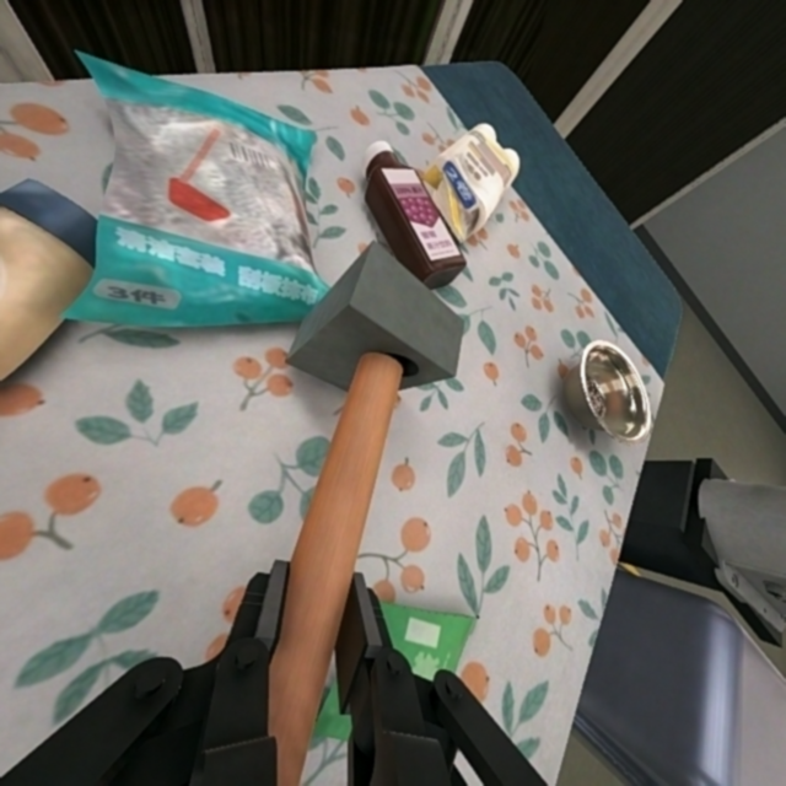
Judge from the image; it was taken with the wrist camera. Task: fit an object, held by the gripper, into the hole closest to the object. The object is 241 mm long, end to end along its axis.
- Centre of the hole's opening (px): [396, 365]
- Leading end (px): [381, 364]
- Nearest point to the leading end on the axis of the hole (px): [395, 368]
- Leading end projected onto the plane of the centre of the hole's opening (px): [382, 361]
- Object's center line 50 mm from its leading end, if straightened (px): [358, 446]
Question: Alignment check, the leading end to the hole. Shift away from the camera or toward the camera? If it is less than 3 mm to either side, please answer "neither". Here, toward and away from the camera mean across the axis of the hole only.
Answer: neither
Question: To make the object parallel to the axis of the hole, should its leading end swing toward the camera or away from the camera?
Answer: Toward
